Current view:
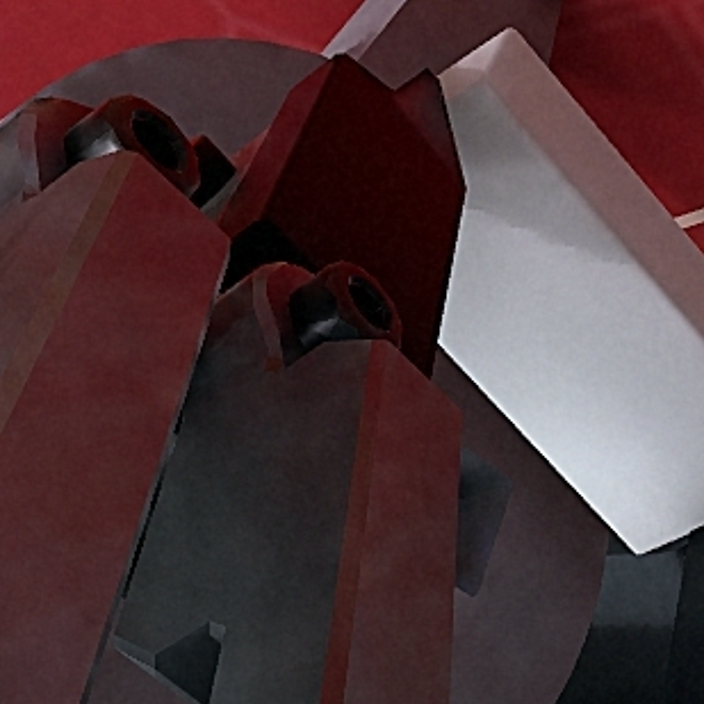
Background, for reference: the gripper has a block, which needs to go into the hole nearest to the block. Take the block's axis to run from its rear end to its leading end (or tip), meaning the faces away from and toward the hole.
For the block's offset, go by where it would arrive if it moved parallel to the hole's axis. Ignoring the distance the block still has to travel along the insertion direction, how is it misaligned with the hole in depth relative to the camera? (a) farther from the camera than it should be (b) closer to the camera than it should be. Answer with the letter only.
a
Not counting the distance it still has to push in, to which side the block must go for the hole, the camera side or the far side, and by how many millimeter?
To the camera side, 4.2 mm.
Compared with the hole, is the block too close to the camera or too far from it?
Too far
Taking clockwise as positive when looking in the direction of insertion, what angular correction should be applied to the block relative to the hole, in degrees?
-10.6°
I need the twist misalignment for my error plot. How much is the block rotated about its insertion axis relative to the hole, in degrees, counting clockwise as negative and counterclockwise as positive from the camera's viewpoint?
-10.6°
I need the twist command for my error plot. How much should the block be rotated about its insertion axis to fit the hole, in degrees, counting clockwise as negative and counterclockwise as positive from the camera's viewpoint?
10.6°
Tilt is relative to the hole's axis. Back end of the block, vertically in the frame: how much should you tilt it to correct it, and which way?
6.0°, down
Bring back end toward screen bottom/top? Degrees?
Toward screen bottom, 6.0°
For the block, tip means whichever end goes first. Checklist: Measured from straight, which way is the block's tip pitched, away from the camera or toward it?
The tip is pitched 13.3° toward the camera.
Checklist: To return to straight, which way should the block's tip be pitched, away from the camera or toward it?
The tip should be pitched 13.3° away from the camera.
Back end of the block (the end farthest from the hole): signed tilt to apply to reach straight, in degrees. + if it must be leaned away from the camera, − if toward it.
-13.3°
